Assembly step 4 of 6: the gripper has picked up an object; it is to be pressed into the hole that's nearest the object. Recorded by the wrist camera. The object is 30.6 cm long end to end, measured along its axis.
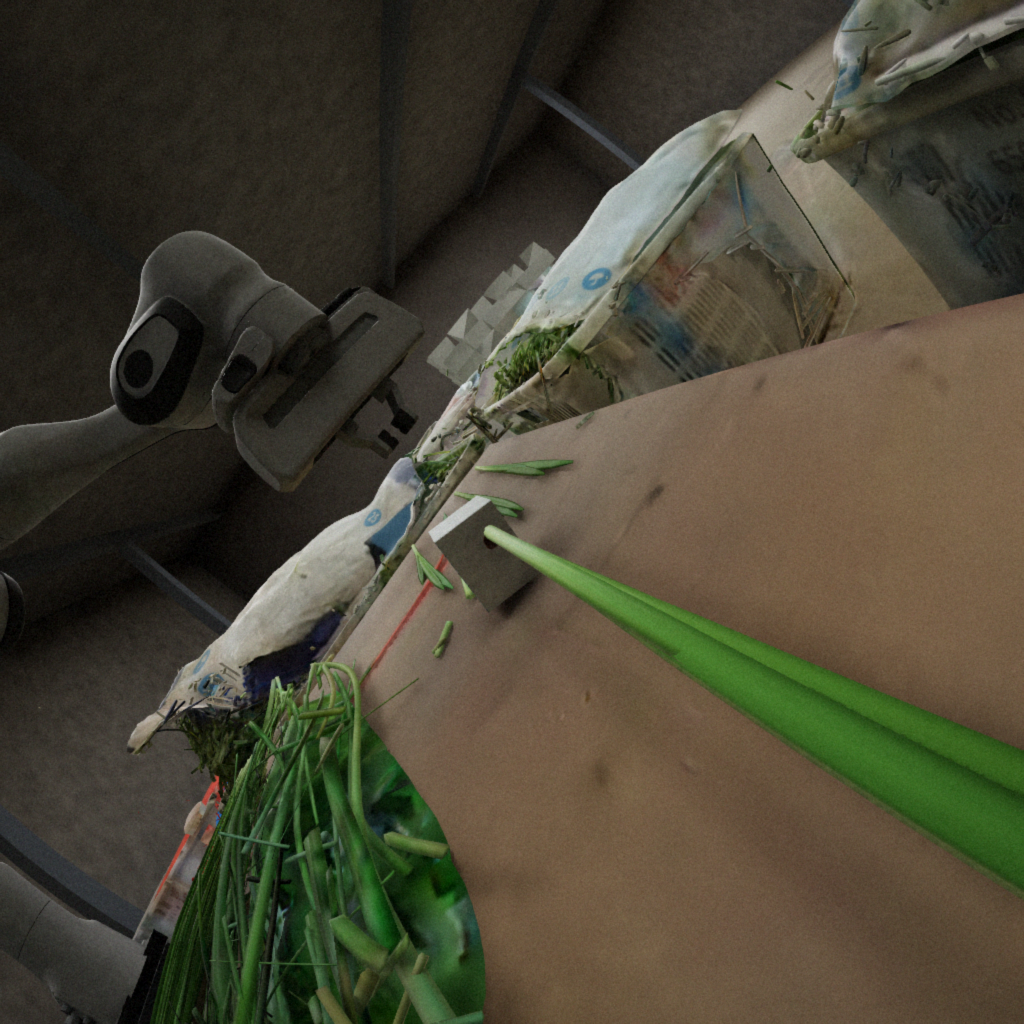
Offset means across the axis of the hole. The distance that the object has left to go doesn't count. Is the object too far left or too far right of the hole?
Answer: left
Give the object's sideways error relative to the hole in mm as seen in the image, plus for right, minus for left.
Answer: -3.5 mm
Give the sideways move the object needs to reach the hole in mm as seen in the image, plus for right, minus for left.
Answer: +3.5 mm
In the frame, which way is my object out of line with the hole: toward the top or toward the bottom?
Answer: top
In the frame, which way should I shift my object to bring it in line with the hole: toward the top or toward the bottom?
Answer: bottom
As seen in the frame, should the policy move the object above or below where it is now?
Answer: Below
